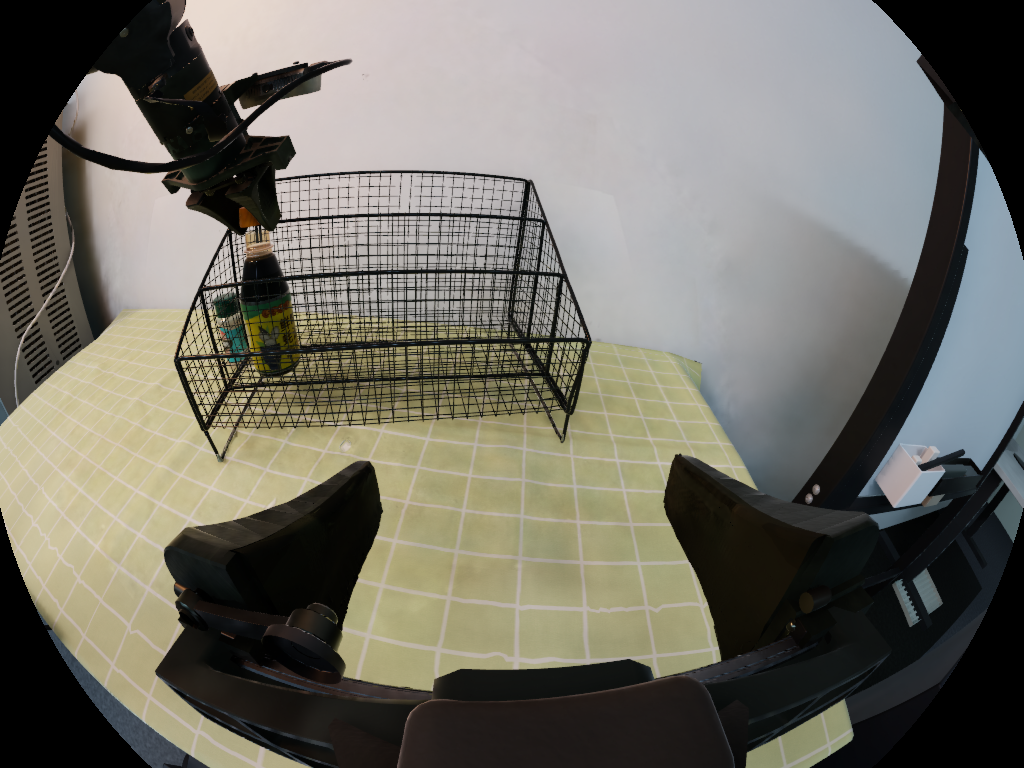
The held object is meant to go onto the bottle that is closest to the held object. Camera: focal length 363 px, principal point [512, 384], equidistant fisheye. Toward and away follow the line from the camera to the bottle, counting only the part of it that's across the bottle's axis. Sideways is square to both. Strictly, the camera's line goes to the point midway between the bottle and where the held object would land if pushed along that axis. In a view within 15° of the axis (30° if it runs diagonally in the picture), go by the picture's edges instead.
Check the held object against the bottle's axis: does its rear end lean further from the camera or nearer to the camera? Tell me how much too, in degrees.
Nearer, 1°
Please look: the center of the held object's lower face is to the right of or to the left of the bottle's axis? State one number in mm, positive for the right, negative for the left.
-1.2
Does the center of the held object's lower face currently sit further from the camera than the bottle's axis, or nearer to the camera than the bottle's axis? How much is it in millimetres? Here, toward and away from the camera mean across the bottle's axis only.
Can't tell exactly from this view: probably between 5.0 mm nearer and 20.0 mm further. I'd look again from closer, or from another side.
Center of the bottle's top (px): [258, 245]
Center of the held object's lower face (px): [255, 223]
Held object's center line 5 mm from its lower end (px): [254, 218]
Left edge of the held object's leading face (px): [239, 227]
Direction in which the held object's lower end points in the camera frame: [-0.11, 0.82, 0.56]
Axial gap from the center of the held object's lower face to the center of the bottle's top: 22.0 mm
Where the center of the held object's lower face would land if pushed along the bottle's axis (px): [257, 245]
